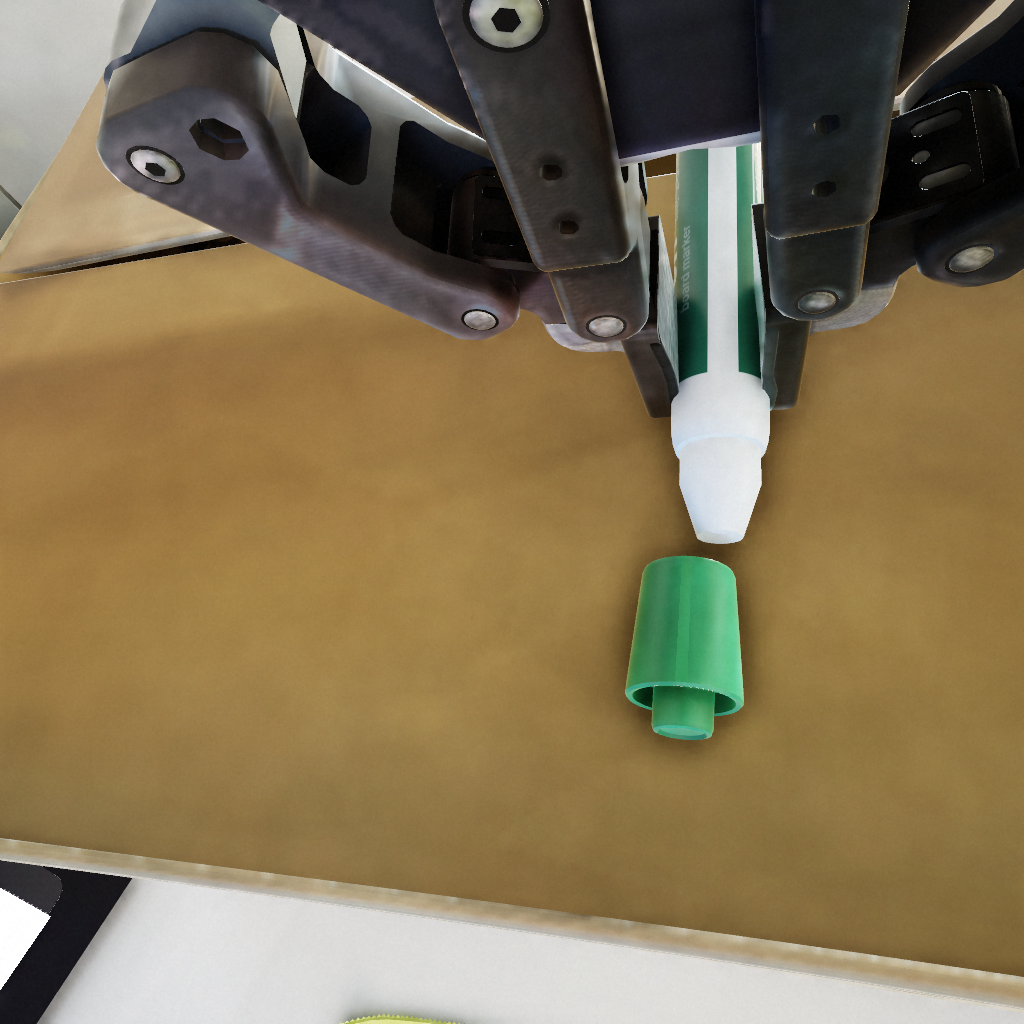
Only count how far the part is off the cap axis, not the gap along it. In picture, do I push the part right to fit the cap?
No
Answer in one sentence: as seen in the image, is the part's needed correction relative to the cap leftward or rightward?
Its needed correction is leftward.
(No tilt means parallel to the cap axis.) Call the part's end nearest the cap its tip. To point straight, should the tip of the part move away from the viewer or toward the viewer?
toward
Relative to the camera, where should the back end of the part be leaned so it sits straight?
Away from the camera
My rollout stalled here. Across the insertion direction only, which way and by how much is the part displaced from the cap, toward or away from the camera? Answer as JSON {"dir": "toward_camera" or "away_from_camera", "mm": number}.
{"dir": "toward_camera", "mm": 3.0}
